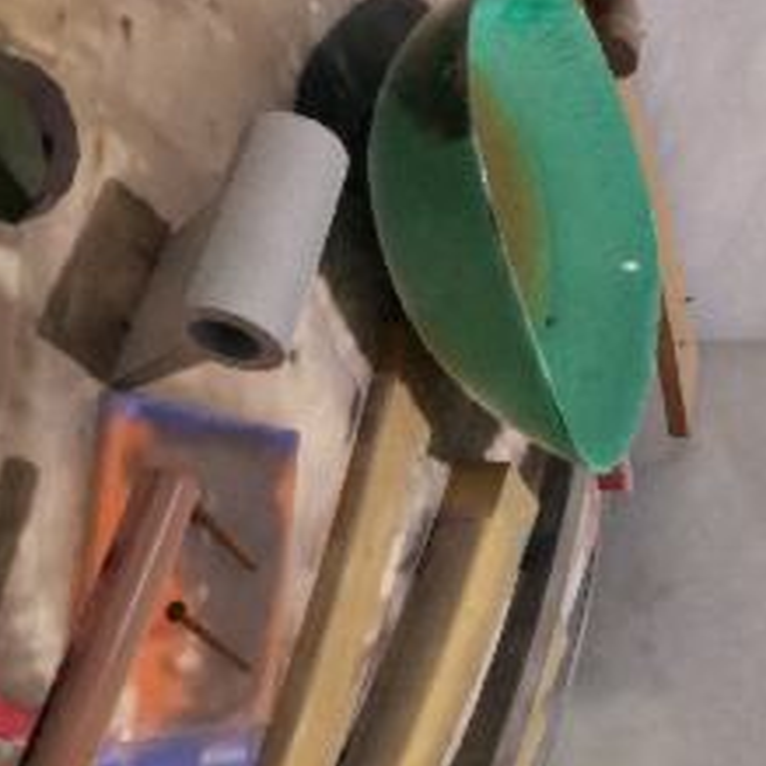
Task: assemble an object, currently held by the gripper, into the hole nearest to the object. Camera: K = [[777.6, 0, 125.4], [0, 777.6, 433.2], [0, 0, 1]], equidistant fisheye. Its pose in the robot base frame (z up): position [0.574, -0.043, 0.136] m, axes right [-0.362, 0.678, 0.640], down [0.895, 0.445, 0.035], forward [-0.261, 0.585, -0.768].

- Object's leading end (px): (172, 473)
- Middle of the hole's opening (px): (224, 340)
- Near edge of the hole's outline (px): (230, 324)
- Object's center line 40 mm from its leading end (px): (78, 709)
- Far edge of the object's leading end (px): (171, 477)
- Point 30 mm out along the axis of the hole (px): (162, 506)
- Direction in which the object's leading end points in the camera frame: [0.37, -0.92, 0.16]
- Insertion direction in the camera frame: [0.36, -0.89, 0.26]
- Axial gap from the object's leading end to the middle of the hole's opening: 24.6 mm
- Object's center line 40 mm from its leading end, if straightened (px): (78, 713)
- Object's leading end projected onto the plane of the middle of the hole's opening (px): (223, 339)

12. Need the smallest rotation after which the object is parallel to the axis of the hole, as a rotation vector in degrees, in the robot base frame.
[0, -5, -4]

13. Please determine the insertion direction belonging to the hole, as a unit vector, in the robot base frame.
[-1.00, 0.00, 0.00]

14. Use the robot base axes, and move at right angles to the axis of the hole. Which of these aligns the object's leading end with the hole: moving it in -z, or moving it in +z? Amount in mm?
+z, 0.1 mm

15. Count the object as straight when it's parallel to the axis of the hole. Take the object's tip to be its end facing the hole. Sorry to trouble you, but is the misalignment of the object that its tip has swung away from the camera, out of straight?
No

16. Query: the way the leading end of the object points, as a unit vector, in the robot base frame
[-0.99, -0.07, 0.08]
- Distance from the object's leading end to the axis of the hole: 0.3 mm
